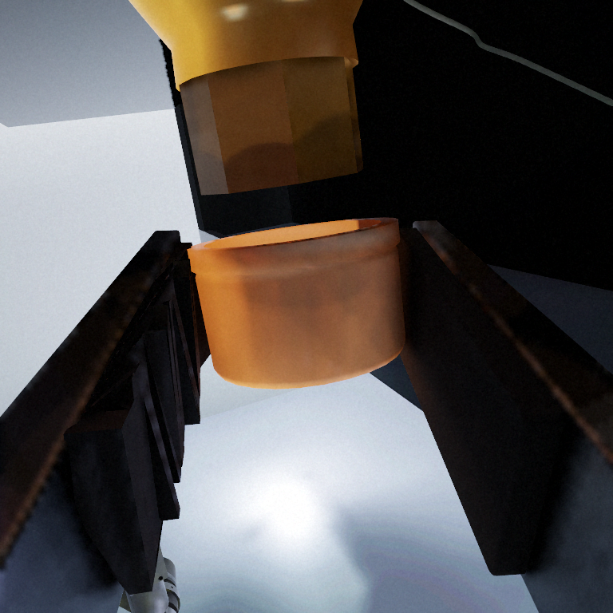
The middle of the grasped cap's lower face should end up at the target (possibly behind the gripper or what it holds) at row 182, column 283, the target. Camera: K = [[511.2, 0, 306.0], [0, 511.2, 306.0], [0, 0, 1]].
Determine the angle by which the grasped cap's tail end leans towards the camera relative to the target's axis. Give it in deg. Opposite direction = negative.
4
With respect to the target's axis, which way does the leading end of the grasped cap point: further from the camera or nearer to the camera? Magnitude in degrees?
further, 4°
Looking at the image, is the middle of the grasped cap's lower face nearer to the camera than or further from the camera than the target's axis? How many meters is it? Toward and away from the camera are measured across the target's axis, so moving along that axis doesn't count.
Hard to tell from this view: somewhere between 0.0130 m nearer and 0.0000 m. A closer look or another angle would help.
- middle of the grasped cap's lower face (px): [292, 232]
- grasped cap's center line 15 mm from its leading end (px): [306, 329]
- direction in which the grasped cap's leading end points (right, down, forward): [-0.14, -0.97, -0.22]
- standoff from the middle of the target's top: 0.0070 m
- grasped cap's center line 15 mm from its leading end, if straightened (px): [306, 327]
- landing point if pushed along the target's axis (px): [285, 184]
